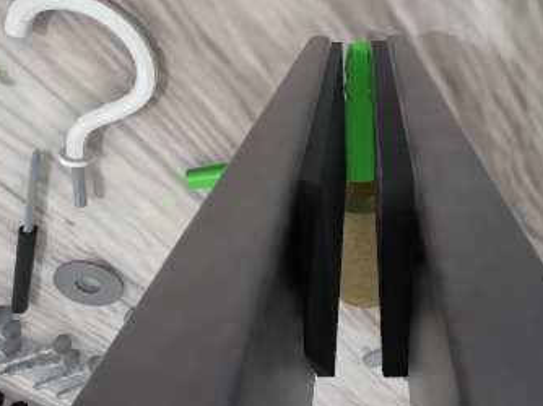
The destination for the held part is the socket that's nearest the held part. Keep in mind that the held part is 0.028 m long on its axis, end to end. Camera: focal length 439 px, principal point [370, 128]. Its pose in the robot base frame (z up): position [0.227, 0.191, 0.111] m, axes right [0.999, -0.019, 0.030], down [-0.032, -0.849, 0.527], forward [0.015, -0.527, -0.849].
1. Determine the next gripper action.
Tilt the held part's tail end 22.7 degrees nearer to the camera, pivoting on its leading end. Shift the held part 4.2 mm further from the camera. Then slide it straight in.
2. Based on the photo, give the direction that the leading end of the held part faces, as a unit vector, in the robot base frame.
[-0.01, -0.92, 0.39]
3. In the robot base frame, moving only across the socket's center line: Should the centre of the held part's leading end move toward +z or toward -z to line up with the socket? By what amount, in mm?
-z, 4.2 mm
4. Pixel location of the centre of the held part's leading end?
[361, 177]
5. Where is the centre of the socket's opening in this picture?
[363, 187]
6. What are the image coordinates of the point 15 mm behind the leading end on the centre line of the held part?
[360, 107]
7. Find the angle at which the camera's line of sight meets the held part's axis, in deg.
74.4 degrees
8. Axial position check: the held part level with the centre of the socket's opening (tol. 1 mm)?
No
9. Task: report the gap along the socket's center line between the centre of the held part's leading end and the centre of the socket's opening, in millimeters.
6.0 mm
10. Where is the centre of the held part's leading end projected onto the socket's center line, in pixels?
[362, 165]
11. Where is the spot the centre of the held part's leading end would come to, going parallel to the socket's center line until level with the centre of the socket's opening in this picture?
[362, 199]
